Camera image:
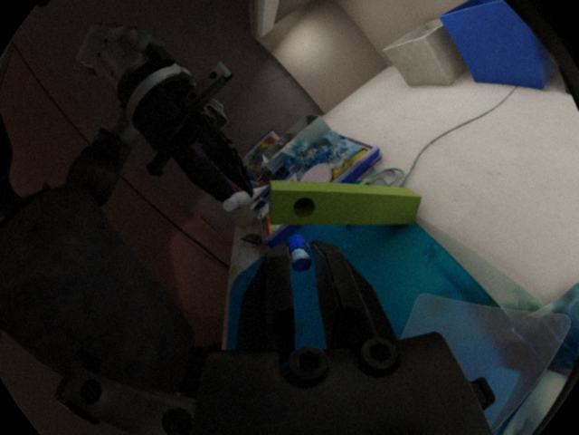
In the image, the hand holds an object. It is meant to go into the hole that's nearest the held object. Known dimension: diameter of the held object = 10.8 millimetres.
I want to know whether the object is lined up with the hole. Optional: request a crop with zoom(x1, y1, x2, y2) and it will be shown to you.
zoom(230, 160, 350, 280)
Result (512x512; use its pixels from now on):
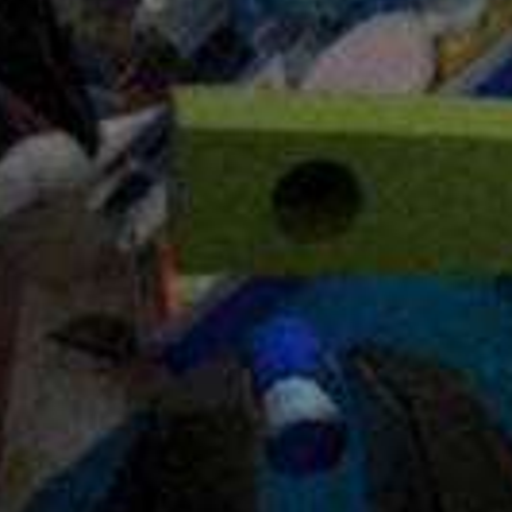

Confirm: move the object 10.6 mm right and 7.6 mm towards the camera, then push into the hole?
Not yet. Swing the object's tail end 3 degrees away from the camera, pivoting on its leading end. Then make that move, and guide it straight in.
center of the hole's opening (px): (316, 202)
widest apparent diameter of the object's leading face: 91 px
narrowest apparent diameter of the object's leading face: 77 px
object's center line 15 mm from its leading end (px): (301, 424)
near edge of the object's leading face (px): (268, 316)
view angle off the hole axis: 27 degrees
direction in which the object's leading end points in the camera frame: [-0.10, -0.41, 0.91]
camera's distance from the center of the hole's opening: 12.9 cm
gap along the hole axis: 19.0 mm
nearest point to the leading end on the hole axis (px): (348, 270)
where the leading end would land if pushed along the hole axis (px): (261, 278)
